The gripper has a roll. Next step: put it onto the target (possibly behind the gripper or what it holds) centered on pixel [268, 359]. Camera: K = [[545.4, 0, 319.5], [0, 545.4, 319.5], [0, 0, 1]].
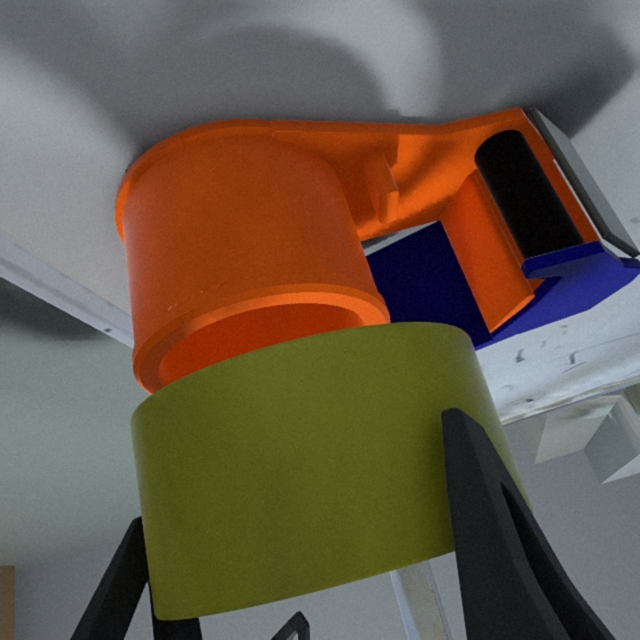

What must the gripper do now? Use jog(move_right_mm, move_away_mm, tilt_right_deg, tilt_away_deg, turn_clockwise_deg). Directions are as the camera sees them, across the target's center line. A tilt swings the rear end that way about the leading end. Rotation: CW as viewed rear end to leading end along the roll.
jog(-8.3, 0.9, 0, -7, 0)

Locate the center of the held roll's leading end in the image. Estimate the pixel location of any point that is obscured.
[305, 389]

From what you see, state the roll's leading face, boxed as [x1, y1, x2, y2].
[129, 321, 470, 437]

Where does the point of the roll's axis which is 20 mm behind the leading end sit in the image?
[322, 460]

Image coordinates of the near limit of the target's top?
[249, 296]

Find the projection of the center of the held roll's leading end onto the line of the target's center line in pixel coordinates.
[276, 397]

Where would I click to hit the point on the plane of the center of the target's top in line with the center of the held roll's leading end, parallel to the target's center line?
[296, 351]
